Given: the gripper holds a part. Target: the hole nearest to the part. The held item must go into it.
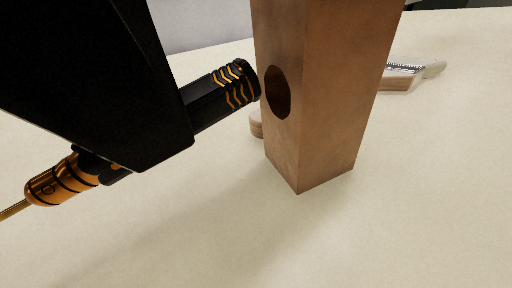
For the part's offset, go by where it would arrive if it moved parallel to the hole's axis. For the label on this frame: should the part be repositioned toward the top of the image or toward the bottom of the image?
Bottom

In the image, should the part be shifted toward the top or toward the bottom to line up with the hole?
Toward the bottom

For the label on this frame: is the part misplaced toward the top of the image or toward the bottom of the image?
Top

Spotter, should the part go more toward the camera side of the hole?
Yes

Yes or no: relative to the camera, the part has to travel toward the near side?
Yes

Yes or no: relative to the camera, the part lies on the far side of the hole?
Yes

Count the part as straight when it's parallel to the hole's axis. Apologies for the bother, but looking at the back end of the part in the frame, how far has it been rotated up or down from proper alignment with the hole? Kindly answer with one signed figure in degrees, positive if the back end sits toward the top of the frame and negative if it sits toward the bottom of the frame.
-13°

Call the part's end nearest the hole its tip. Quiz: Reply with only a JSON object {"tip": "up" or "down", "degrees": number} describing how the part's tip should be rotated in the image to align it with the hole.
{"tip": "down", "degrees": 13}

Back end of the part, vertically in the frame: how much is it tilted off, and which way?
13°, down
